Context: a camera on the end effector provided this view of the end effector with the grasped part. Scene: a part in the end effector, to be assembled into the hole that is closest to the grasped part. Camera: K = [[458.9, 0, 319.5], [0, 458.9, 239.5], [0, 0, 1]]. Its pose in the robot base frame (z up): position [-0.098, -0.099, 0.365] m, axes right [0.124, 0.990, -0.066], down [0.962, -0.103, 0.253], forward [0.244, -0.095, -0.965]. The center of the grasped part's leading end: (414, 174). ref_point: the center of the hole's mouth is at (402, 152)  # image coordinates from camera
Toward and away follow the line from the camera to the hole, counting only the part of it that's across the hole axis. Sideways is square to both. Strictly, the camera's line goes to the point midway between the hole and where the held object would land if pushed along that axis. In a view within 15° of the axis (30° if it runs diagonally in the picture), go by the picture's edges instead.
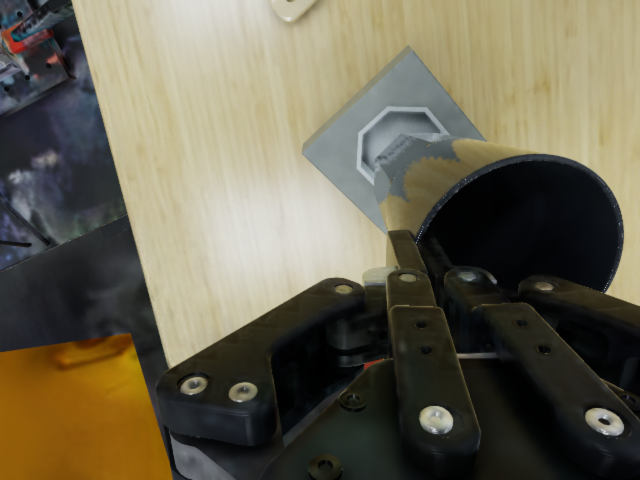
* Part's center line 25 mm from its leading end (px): (426, 185)
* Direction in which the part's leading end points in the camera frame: [-0.09, -0.38, 0.92]
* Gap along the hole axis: 25 mm
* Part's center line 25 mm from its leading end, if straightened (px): (420, 192)
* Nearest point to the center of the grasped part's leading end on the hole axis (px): (407, 167)
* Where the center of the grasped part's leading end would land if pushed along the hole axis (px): (408, 158)
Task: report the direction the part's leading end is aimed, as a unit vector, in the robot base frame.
[-0.15, -0.14, -0.98]
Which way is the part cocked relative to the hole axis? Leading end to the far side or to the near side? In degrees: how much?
6° to the far side
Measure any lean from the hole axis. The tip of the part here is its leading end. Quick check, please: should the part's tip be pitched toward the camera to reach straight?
Yes
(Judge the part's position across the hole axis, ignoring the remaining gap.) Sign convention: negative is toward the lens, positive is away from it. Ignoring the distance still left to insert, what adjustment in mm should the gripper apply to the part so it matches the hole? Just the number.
-6
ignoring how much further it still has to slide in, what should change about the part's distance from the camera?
make it closer
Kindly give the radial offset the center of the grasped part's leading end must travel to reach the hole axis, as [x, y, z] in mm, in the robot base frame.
[-4.7, -3.7, 1.5]
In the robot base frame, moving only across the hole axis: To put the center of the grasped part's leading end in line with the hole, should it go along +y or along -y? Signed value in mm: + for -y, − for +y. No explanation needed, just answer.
+4
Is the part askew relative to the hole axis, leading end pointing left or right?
Left
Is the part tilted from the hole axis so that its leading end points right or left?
Left
